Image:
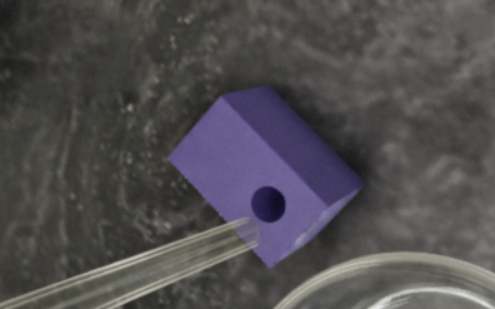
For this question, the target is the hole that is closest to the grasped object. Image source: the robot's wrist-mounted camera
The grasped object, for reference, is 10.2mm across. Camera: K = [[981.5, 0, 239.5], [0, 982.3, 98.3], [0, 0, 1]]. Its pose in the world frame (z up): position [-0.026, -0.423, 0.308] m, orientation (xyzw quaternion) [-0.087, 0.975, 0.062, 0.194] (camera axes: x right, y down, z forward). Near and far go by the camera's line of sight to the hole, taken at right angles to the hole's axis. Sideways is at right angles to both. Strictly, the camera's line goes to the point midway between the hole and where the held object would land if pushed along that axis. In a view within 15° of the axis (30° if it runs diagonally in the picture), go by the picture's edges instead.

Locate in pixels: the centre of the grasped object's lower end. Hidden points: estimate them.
(247, 232)

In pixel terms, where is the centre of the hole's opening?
(268, 204)

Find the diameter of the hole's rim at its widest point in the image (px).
37 px

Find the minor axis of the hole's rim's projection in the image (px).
34 px

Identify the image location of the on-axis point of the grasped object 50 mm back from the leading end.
(175, 261)

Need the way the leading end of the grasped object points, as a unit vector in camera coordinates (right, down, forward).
[0.40, -0.03, 0.92]

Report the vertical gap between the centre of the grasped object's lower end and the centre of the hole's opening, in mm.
8.7 mm

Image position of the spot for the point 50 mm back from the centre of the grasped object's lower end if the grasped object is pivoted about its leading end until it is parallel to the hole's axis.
(177, 271)

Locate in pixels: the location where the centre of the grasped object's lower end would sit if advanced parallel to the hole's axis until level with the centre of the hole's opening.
(257, 227)

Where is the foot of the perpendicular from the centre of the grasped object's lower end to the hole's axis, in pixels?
(258, 209)

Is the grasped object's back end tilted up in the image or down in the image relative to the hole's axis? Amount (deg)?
Up, 3°

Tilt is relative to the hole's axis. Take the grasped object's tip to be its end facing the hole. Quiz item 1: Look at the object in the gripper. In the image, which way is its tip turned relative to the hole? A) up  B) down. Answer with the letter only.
B

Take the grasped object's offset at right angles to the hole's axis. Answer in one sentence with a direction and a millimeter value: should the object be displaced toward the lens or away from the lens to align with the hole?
It should be displaced 7.3 mm toward the lens.

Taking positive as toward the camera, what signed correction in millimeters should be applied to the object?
+7.3 mm

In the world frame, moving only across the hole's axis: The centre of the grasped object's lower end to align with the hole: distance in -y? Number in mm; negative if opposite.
8.4

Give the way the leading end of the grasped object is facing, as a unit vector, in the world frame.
[-0.02, 0.05, -1.00]

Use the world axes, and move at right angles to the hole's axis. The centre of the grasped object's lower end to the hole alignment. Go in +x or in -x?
-x

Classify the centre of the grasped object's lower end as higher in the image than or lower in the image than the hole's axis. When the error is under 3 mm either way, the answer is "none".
Lower

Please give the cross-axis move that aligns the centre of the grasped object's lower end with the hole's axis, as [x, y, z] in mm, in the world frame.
[-2.5, -8.4, 0.0]
